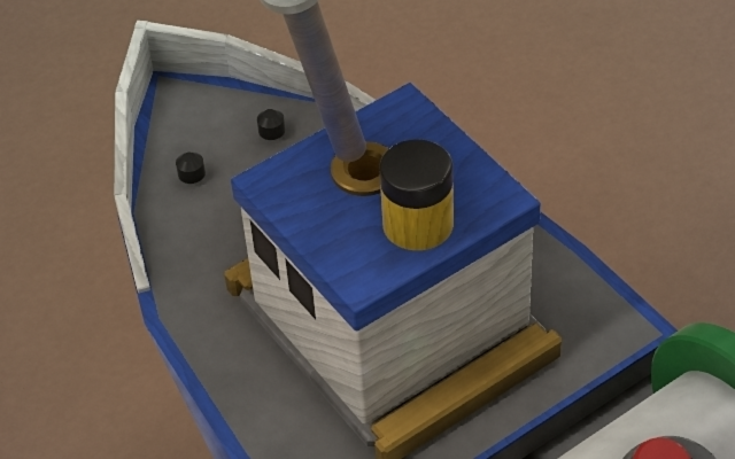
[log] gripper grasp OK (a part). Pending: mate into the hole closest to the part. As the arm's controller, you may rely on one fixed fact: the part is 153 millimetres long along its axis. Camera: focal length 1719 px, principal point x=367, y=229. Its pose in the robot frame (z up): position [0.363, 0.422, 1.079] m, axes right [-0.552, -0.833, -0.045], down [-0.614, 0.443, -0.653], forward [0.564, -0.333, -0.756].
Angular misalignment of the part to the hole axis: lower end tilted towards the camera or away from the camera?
Away
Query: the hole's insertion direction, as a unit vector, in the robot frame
[0.00, 0.00, -1.00]
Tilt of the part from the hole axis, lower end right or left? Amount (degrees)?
8 deg right
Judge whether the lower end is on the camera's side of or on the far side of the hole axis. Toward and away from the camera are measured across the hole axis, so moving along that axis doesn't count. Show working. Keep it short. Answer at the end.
Lower end at x=351, y=151, hole at x=364, y=165
Gap along the axis ≈ 3.4 mm
Pushed straight in, it lands at x=352, y=160
Its miss has a component of 5.3 px away from the camera
Scale that way ≈ 2.95 px/mm
Offset = 5.3 / 2.95 = 1.8 mm
=> Far side
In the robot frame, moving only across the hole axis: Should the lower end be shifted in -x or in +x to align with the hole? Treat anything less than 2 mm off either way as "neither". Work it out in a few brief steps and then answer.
Move right ≈ 3.0 mm, along [-0.51, -0.86, 0.00]
Move away from the camera ≈ -1.8 mm, along [0.86, -0.51, 0.00]
x: 3.0 × -0.51 + -1.8 × 0.86 = -3.1 mm
=> -x
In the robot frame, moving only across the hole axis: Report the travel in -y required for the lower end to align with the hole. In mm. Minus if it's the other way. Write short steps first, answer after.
Move right ≈ 3.0 mm, along [-0.51, -0.86, 0.00]
Move away from the camera ≈ -1.8 mm, along [0.86, -0.51, 0.00]
y: 3.0 × -0.86 + -1.8 × -0.51 = -1.7 mm
=> 1.7
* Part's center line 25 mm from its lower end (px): x=333, y=99
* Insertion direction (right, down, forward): [0.04, 0.65, 0.76]
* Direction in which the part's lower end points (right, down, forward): [0.16, 0.44, 0.88]
